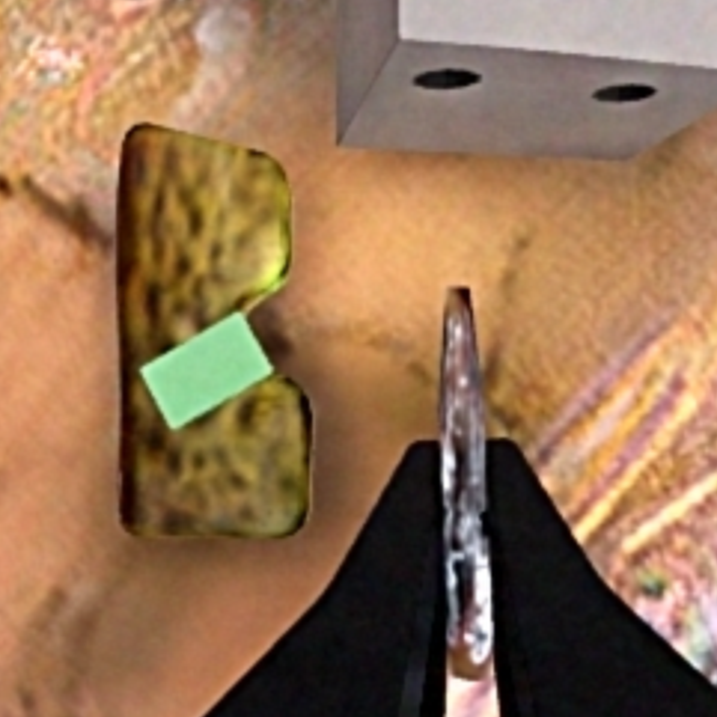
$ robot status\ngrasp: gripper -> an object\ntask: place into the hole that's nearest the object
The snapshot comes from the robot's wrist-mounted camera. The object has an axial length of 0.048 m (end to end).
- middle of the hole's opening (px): (446, 79)
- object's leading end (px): (457, 286)
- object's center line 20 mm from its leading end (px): (462, 458)
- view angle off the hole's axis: 70°
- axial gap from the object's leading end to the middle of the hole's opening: 23.3 mm
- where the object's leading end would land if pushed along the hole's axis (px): (451, 87)
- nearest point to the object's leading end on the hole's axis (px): (452, 282)
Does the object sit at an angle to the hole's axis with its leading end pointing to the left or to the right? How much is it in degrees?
0°
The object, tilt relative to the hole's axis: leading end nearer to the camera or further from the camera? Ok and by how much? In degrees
nearer, 14°
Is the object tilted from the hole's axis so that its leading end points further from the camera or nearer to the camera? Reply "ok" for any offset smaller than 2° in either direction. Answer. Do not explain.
nearer
